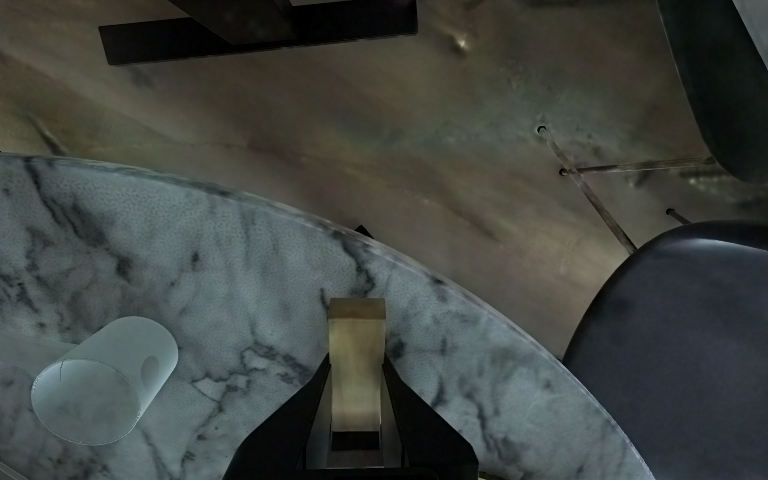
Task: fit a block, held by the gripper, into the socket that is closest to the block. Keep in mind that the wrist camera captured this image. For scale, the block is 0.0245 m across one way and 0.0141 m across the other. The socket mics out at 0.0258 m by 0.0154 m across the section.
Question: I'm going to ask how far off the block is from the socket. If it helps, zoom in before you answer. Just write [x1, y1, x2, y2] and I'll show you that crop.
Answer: [230, 260, 450, 480]
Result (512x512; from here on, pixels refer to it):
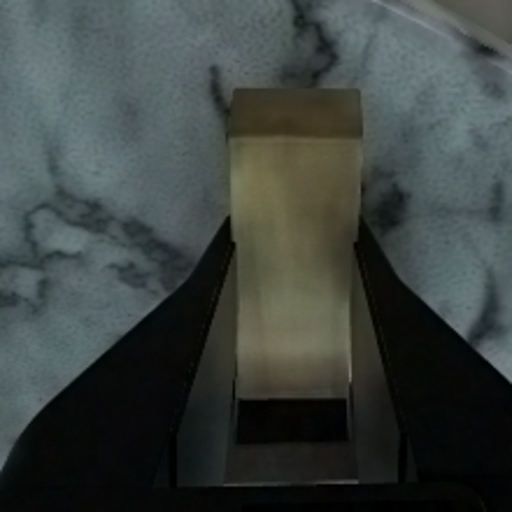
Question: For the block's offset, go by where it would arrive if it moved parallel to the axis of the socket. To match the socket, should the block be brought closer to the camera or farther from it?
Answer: Closer
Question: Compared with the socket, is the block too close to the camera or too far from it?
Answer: Too far
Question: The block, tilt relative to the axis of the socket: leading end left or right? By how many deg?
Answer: left, 1°
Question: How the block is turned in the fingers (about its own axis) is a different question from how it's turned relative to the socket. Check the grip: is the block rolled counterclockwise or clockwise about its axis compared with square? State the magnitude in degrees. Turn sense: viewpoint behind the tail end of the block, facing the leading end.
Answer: clockwise, 1°
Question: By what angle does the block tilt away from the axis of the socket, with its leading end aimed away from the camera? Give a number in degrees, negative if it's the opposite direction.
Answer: -10
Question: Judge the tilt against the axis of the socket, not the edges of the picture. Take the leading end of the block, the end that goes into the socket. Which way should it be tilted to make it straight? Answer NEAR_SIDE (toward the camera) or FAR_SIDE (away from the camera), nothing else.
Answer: FAR_SIDE
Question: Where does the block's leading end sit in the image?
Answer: (294, 371)
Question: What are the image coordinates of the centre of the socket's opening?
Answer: (292, 406)
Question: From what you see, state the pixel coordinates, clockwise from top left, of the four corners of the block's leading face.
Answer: (242, 344), (348, 344), (349, 400), (237, 400)
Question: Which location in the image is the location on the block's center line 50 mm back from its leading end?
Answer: (295, 211)
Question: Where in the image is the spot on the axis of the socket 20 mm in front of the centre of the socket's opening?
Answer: (291, 363)
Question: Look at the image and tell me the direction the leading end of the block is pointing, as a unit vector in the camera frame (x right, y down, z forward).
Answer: [-0.04, 0.87, 0.50]
